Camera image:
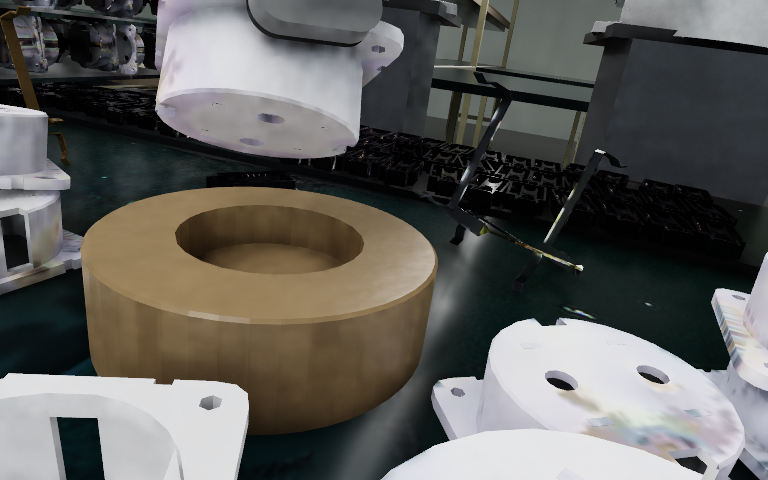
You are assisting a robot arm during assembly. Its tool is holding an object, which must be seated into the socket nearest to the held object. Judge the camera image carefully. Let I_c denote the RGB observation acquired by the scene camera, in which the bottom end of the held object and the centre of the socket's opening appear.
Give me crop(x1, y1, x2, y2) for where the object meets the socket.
crop(0, 0, 470, 470)
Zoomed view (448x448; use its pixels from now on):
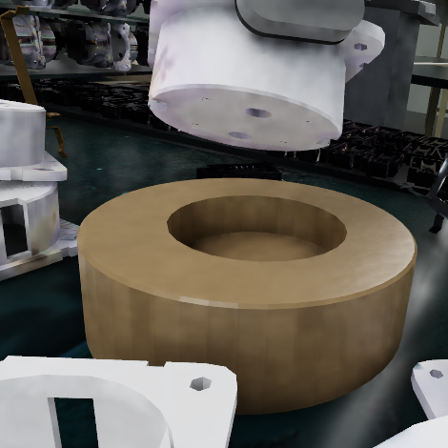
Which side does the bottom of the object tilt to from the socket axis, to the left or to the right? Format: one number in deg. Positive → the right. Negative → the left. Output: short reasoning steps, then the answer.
Bottom at (248, 125)
10 mm back along its center line: (253, 82)
If it were straight, that would be at (250, 79)
The difference has a component of 2.9 px to the right
At about 4.71 px/mm, that's 2.9 / 4.71 = 0.6 mm
Its top leans asin(0.6 / 10) = 3° that way, so its bottom points to the left
Answer: -3
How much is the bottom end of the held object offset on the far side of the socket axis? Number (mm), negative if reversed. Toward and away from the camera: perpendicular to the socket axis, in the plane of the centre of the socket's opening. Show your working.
Bottom at (248, 125), socket at (260, 223)
Gap along the axis ≈ 23.7 mm
Pushed straight in, it lands at (244, 224)
Its miss has a component of 2.1 px nearer to the camera
Scale that way ≈ 1.53 px/mm
Offset = 2.1 / 1.53 = 1.4 mm
Answer: -1.4
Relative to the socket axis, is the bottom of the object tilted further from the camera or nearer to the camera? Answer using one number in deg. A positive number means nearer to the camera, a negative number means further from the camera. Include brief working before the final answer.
If it were straight, the object would be seen about 79° from end-on
It's seen about 107° from end-on
Its top leans 107 - 79 = 28° further from the camera, so its bottom points nearer to the camera
Answer: 28
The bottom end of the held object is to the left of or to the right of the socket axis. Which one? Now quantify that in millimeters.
Left, 3.8 mm
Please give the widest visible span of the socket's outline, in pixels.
178 px
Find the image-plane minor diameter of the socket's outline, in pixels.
66 px
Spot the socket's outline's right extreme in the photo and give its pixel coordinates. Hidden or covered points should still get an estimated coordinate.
(346, 227)
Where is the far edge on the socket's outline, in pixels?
(260, 195)
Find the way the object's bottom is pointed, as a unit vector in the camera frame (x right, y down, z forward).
[-0.08, 0.99, -0.11]
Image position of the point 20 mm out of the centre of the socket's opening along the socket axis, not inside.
(265, 142)
